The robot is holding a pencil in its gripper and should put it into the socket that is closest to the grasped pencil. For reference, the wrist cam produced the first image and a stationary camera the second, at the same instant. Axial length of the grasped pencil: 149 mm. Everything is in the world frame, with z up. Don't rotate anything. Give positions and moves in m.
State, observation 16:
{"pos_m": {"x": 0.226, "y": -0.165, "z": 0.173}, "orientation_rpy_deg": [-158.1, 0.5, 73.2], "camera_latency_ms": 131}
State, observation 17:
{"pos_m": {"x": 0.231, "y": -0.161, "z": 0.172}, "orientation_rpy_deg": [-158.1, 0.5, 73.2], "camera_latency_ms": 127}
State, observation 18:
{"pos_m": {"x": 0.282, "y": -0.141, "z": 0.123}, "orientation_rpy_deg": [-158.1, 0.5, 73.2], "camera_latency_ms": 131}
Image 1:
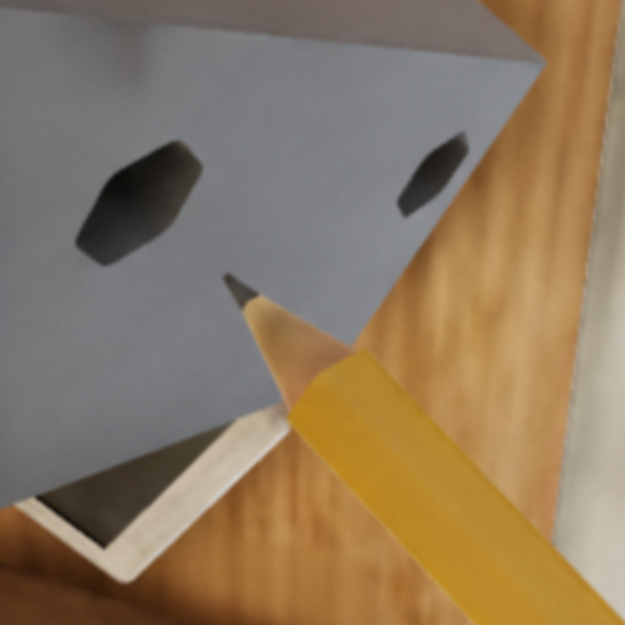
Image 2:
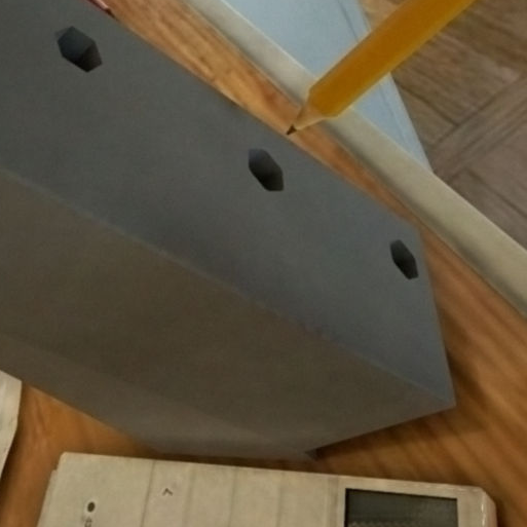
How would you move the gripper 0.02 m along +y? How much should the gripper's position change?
{"x": 0.000, "y": 0.020, "z": 0.000}

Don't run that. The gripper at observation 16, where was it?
{"x": 0.226, "y": -0.165, "z": 0.173}

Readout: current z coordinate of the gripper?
0.123 m
